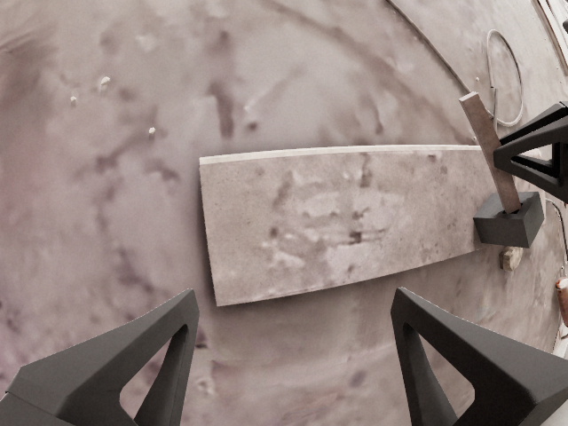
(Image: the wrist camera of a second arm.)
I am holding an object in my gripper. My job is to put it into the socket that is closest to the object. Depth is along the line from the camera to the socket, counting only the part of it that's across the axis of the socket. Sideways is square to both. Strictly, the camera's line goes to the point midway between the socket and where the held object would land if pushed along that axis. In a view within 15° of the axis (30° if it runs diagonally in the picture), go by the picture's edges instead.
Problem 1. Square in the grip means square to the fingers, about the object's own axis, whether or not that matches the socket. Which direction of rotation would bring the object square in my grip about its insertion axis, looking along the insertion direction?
Clockwise

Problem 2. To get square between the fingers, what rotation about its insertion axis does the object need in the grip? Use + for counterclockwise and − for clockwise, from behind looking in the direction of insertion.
-15°

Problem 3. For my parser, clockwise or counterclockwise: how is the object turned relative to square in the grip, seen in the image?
counterclockwise
